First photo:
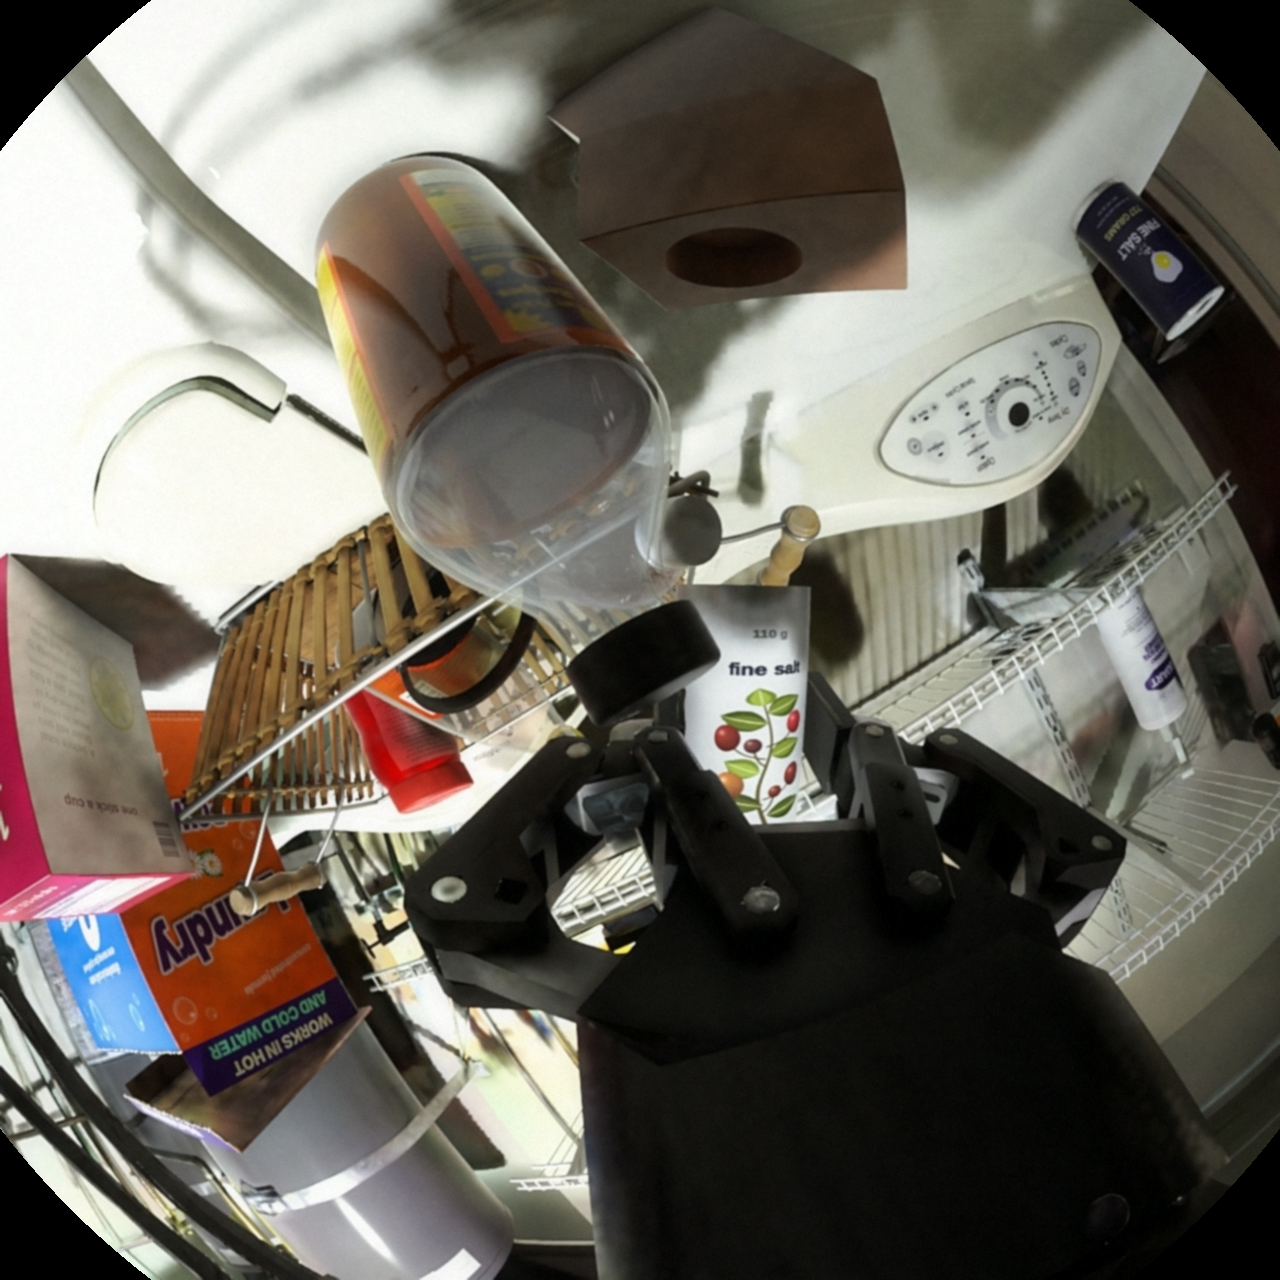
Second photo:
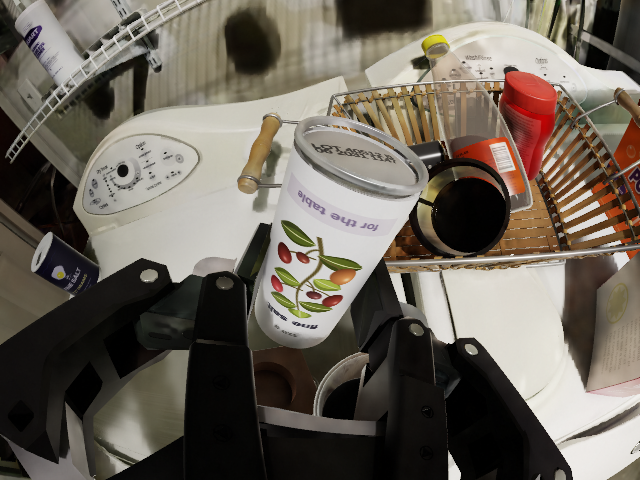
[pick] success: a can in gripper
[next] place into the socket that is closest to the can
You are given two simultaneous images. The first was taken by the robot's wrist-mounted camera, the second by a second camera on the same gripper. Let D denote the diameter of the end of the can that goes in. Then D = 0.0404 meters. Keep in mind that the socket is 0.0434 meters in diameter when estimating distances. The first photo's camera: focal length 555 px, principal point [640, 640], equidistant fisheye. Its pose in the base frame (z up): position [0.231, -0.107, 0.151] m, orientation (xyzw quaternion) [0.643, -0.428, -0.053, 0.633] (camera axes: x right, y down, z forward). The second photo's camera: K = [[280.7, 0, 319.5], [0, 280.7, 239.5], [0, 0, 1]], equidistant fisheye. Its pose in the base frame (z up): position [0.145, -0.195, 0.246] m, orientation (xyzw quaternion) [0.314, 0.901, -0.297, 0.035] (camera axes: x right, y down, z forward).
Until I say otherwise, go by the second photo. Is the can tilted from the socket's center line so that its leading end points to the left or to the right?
left
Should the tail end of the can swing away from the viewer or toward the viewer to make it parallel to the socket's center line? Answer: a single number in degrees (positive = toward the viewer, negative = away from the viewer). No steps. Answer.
-5
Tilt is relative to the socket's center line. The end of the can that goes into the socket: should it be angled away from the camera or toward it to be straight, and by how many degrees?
Toward the camera, 5°
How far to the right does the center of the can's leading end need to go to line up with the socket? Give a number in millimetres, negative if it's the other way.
-0.5
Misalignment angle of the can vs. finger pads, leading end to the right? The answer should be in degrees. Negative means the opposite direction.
0
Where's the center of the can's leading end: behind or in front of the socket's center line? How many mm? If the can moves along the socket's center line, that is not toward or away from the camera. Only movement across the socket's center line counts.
behind, 0.4 mm
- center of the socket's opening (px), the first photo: [733, 260]
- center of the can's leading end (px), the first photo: [743, 584]
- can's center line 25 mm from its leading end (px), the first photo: [741, 667]
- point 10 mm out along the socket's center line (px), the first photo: [735, 287]
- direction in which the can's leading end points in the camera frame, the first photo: [0.01, -0.99, -0.10]
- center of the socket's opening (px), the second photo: [269, 385]
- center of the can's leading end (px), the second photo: [295, 311]
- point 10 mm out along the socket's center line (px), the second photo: [270, 381]
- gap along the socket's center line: 103.4 mm
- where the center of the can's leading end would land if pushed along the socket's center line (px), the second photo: [269, 385]
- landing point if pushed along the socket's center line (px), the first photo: [732, 261]
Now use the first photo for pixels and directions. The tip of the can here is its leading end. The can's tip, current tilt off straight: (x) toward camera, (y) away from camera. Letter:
y
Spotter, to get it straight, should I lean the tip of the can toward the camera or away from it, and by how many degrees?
Toward the camera, 6°
